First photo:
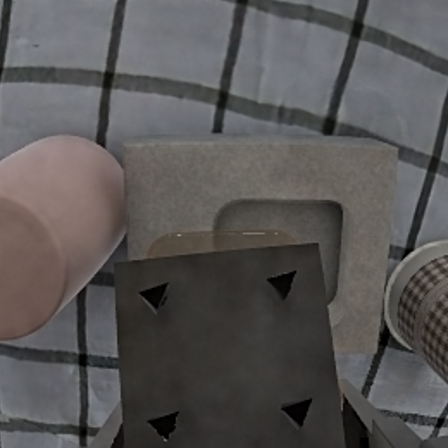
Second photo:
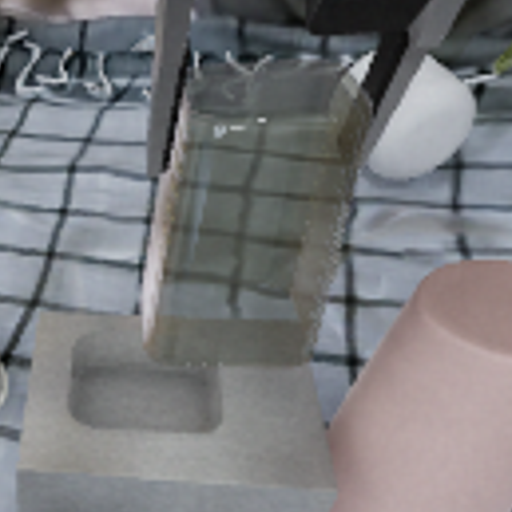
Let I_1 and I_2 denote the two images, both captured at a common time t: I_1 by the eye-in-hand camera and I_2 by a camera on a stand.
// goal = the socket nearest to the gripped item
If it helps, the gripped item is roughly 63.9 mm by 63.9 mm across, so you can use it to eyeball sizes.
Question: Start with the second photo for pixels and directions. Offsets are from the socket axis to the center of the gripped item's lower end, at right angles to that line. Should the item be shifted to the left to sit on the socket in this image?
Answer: Yes

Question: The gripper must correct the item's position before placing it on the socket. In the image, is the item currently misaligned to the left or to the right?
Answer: To the right

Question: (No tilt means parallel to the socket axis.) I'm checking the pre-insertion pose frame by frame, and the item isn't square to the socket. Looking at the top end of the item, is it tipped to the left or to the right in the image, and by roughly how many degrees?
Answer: To the left, about 2°

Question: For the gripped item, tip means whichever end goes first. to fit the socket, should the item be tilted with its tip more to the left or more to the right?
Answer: left

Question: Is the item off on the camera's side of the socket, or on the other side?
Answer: the other side

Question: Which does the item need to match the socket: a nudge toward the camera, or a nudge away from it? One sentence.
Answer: It needs a nudge toward the camera.

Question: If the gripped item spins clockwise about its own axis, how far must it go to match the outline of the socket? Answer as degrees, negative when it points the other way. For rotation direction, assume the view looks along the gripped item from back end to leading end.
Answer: 1

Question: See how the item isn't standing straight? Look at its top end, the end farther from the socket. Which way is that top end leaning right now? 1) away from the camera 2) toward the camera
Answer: 1
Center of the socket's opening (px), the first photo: (282,267)
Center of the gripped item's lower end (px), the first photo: (224,301)
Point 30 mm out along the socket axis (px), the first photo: (291,290)
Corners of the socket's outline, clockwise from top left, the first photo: (212,199), (356,200), (344,329), (213,331)
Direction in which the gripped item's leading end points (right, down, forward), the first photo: [-0.08, -0.54, 0.84]
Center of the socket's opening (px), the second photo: (144,378)
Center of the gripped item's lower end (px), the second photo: (221,322)
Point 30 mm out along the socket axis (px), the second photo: (152,325)
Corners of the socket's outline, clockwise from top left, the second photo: (74,330), (215,335), (226,436), (66,426)
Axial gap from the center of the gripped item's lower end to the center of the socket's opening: 29.1 mm
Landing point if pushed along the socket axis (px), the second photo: (208,374)
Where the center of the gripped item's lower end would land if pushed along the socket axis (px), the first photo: (223,277)
